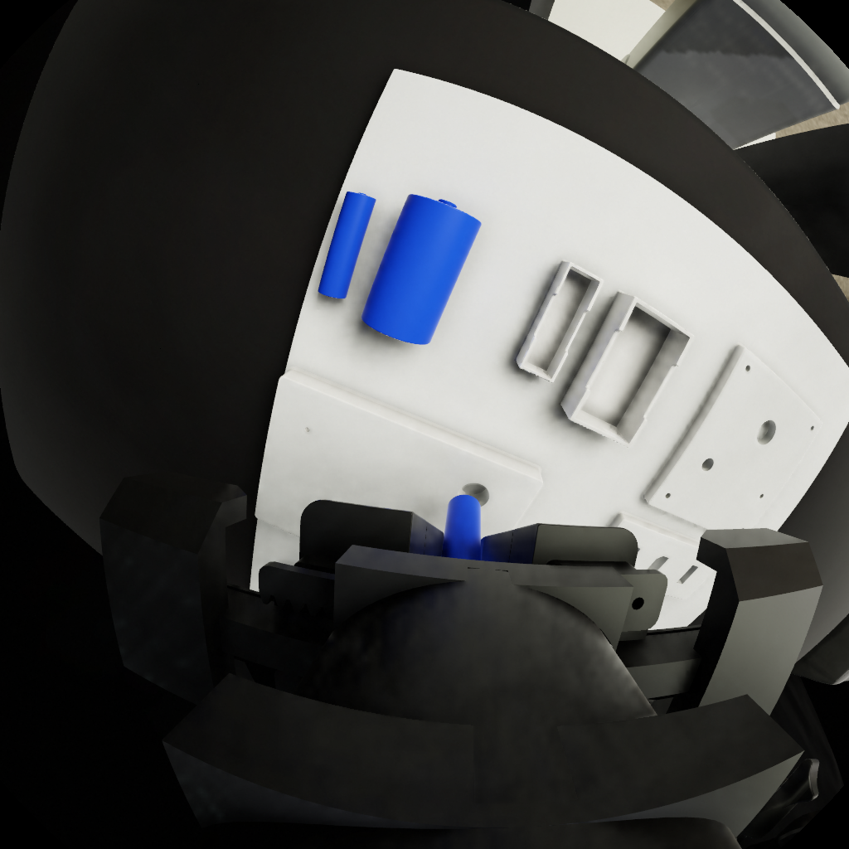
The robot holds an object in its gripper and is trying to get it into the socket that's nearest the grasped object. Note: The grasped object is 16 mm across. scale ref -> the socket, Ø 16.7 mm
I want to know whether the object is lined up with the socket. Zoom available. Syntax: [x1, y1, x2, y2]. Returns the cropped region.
[390, 420, 570, 600]
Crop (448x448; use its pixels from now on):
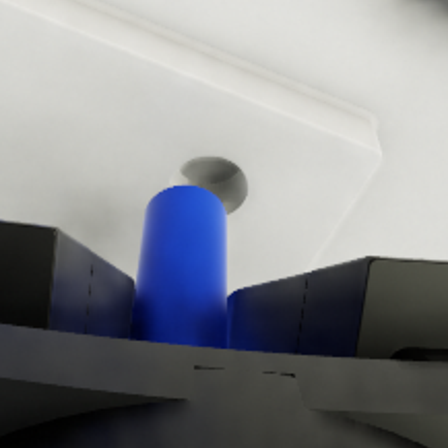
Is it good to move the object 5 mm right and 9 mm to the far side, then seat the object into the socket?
No. Swing the object's back end 2° to the far side, pivoting on its leading end. Then make that move, and guide it straight in.
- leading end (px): [185, 218]
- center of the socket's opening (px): [208, 188]
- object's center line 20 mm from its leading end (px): [181, 282]
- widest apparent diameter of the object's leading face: 83 px
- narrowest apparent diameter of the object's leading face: 67 px
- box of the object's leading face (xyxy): [144, 183, 226, 250]
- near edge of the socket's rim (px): [209, 156]
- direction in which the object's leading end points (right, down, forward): [0.12, -0.38, 0.92]
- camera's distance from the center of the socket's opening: 20.9 cm
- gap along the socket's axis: 22 mm
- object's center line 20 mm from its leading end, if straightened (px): [182, 285]
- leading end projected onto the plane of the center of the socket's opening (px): [187, 155]
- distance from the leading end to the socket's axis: 10 mm
